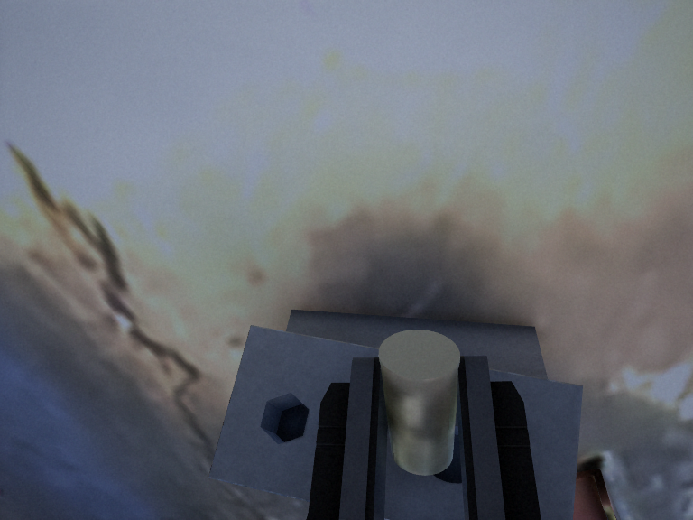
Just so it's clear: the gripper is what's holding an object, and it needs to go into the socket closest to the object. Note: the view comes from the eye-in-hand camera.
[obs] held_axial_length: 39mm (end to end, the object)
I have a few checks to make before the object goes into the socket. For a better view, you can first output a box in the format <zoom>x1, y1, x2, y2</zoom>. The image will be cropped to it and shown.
<zoom>310, 280, 550, 520</zoom>
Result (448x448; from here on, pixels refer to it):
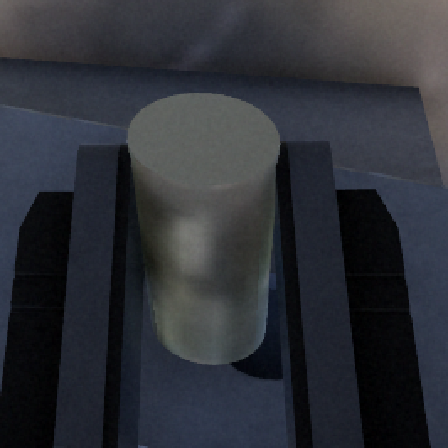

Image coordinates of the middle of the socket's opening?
(268, 325)

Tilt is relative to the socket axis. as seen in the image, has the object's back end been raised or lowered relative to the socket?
it's been raised.

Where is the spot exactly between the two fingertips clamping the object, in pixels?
(206, 226)

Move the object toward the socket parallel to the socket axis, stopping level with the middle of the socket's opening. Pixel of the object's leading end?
(209, 340)

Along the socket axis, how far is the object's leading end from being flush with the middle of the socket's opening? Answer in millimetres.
Hard to tell from nearly end-on: probably 31 to 53 mm. A look from the side would settle it.

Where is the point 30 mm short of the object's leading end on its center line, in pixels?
(205, 186)

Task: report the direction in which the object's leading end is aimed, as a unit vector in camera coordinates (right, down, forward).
[0.09, 0.77, 0.63]

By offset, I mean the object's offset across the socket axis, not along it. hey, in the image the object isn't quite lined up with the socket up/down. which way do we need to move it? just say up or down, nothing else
up

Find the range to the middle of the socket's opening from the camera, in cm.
20.3 cm

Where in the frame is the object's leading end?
(208, 323)

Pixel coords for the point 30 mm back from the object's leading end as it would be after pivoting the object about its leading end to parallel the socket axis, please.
(206, 301)

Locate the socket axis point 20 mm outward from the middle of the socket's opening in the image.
(273, 314)

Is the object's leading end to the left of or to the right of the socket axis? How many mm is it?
left, 10.1 mm

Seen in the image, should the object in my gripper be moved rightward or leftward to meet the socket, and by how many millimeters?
Rightward, 10.1 mm

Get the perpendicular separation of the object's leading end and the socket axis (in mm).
10.3 mm
